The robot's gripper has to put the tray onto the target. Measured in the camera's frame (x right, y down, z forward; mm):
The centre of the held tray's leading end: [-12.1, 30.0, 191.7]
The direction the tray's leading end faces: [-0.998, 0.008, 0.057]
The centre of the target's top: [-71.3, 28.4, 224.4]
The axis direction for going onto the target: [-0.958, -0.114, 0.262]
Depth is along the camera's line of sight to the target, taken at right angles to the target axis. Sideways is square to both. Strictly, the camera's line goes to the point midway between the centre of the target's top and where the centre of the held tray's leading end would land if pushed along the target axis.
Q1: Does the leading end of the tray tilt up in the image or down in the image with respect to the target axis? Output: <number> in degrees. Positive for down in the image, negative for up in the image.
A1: 9
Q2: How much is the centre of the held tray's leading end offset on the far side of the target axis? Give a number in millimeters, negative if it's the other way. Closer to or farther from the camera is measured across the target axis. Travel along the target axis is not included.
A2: -16.8
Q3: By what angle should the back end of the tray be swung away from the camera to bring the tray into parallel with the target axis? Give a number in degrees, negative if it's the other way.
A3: -10
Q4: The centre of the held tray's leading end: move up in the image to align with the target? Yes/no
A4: no
